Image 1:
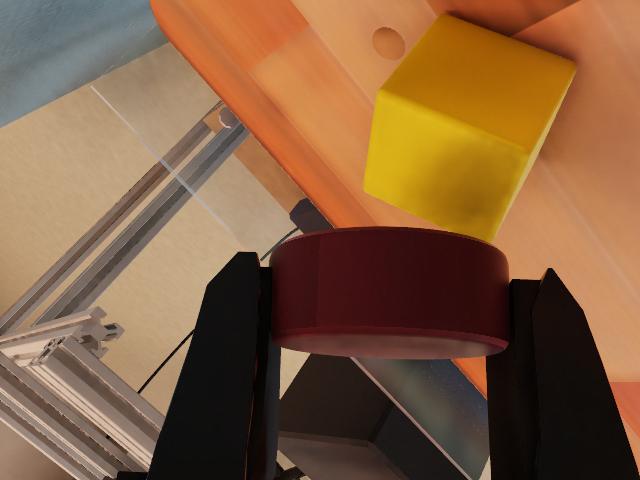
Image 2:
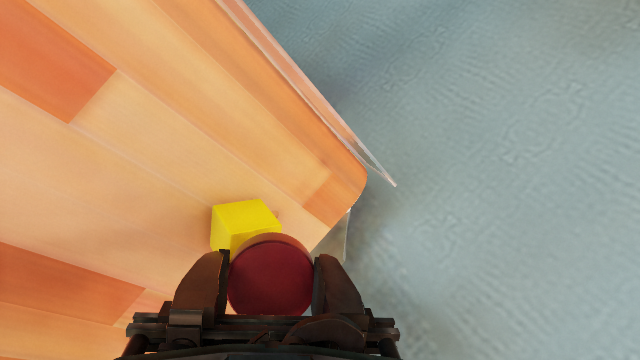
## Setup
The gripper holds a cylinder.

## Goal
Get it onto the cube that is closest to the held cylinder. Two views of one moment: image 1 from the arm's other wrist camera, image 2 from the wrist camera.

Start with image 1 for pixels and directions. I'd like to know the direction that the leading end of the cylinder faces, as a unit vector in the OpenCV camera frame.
[0.04, -0.96, 0.26]
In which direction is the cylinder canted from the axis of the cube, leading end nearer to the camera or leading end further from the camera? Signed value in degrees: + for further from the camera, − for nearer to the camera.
-17
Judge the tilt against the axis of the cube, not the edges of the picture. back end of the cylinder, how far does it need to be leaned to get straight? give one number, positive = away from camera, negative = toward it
-17°
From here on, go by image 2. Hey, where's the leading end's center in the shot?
(271, 272)
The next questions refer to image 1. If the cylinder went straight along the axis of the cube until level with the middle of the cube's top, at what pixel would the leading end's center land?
(432, 184)
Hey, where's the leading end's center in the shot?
(386, 256)
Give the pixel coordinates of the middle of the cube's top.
(434, 175)
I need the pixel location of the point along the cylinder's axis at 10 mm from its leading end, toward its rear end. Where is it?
(385, 311)
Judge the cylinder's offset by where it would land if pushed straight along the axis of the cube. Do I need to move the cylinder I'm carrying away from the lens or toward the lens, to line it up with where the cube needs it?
I need to move it toward the lens.
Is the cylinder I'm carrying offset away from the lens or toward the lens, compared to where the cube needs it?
It's offset away from the lens.
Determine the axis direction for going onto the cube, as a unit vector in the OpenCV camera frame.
[0.50, -0.69, 0.52]
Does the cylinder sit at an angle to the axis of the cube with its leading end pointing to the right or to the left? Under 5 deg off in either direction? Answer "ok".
Left
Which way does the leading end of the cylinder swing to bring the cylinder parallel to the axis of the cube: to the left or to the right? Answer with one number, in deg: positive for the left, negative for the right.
-31
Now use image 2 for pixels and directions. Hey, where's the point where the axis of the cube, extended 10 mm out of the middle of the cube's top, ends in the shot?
(262, 263)
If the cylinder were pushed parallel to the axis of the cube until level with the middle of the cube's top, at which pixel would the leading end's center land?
(255, 247)
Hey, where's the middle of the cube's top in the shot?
(255, 251)
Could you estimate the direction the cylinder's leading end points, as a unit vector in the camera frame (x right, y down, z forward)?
[-0.12, -0.13, 0.98]
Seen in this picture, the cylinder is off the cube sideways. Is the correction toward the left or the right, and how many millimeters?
Toward the left, 1.2 mm
